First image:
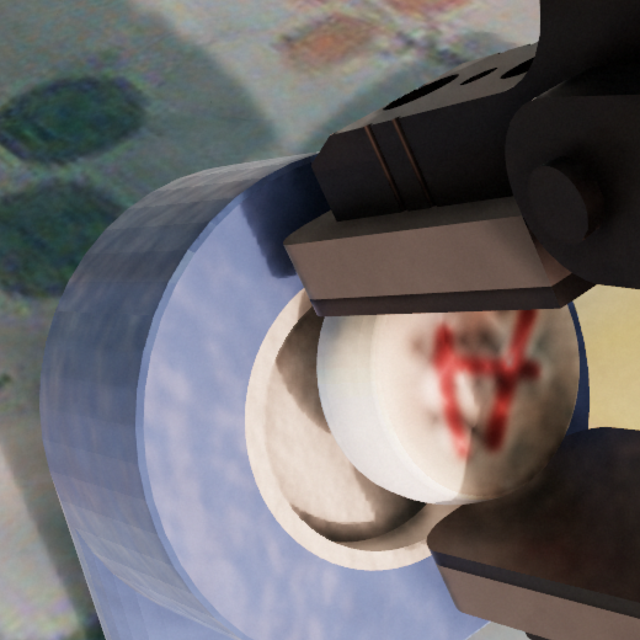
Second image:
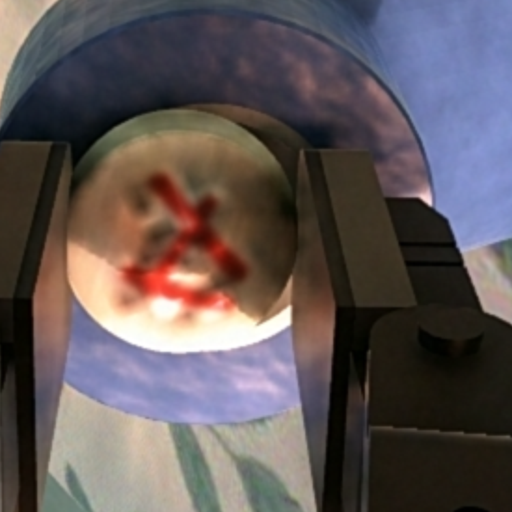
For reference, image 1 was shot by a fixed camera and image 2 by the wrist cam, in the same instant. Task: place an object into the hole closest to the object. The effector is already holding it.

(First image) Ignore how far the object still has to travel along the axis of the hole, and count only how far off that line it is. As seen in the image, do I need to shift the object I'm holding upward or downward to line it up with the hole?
downward
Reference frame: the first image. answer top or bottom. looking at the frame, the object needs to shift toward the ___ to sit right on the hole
bottom
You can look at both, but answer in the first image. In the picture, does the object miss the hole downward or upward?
It misses upward in the picture.
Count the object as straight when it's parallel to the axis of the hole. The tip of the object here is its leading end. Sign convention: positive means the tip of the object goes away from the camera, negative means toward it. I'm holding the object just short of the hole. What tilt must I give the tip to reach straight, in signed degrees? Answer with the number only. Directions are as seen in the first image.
5
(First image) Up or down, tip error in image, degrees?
Down 4°
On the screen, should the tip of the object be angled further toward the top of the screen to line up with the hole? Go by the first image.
Yes
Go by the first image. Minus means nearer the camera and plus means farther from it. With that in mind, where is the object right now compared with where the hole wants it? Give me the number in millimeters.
+0.8 mm
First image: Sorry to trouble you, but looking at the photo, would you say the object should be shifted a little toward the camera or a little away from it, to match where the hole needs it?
toward
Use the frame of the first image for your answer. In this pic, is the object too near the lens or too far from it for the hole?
Too far
